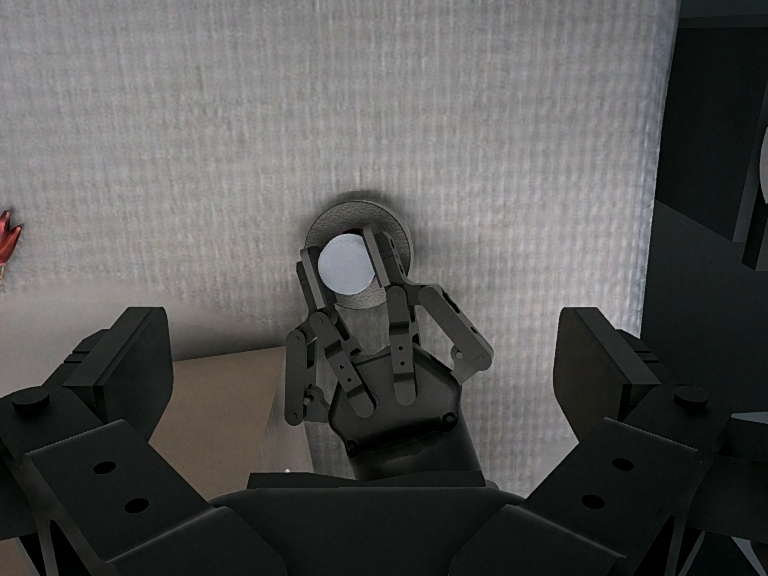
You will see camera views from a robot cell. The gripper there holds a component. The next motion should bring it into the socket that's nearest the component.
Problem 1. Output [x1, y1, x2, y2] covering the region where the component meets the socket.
[310, 210, 420, 320]
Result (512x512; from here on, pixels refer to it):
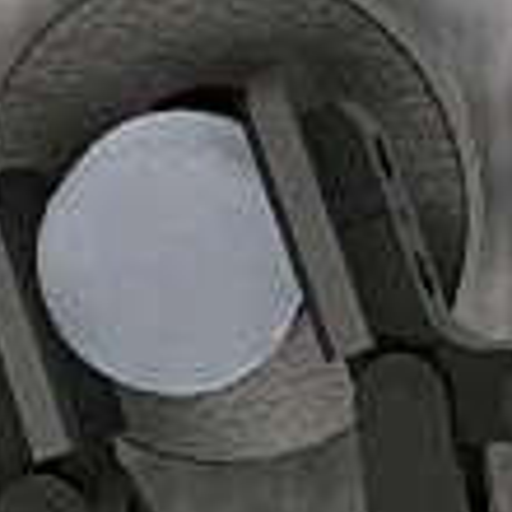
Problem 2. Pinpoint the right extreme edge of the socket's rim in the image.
x=343, y=218
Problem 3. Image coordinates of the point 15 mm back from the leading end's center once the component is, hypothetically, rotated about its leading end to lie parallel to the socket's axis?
x=161, y=247
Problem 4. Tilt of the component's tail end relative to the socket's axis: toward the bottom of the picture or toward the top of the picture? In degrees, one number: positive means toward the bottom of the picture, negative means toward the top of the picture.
9.7
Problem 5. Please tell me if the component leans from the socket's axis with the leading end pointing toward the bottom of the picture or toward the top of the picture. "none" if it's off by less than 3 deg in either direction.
up
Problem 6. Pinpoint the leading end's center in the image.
x=189, y=233
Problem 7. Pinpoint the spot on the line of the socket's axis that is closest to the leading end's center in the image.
x=191, y=227
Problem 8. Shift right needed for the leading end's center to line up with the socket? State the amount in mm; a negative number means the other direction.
0.3
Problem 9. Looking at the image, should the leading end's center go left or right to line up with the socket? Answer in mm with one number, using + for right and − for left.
0.3
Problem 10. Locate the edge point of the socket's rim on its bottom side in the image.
x=216, y=343
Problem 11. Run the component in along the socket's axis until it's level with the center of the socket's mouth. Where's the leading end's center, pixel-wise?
x=213, y=220
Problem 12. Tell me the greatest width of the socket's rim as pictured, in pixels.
261 px
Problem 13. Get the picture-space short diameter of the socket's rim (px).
248 px
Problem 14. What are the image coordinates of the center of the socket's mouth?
x=215, y=215
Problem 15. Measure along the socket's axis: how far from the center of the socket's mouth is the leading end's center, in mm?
Can't tell exactly from nearly end-on: about 7 to 52 mm. A look from the side would help.
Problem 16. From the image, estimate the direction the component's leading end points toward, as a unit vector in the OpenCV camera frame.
[0.13, -0.33, 0.93]
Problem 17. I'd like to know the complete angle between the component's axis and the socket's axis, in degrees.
10.3 deg
